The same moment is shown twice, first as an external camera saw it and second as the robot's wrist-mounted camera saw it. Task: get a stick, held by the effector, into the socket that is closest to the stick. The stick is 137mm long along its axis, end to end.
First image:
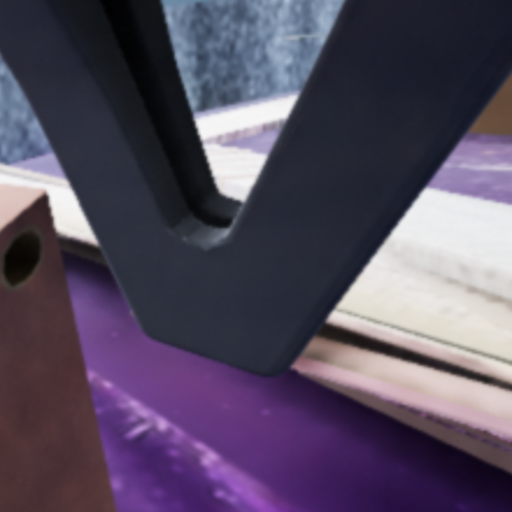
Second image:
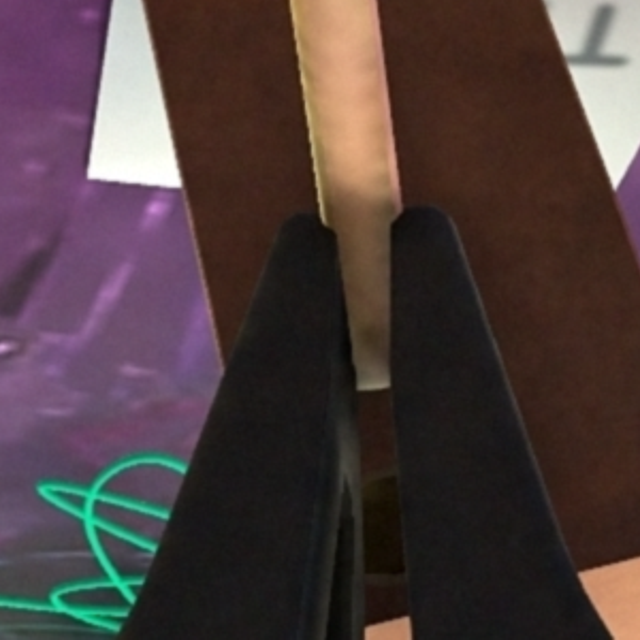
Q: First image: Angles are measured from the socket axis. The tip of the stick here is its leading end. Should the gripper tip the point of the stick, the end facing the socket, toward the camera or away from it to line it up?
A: Away from it
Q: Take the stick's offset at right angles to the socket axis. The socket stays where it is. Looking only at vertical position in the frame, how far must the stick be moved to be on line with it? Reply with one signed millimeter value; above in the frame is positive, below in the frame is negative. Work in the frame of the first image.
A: +2 mm
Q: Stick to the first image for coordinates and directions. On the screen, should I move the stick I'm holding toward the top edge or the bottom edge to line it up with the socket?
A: top
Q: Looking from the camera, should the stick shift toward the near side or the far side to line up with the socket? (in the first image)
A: Near side
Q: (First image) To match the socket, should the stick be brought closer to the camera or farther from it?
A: Closer
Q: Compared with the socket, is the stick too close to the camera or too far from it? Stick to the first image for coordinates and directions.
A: Too far
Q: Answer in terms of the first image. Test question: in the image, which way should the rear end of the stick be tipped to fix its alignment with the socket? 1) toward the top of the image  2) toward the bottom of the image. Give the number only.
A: 1
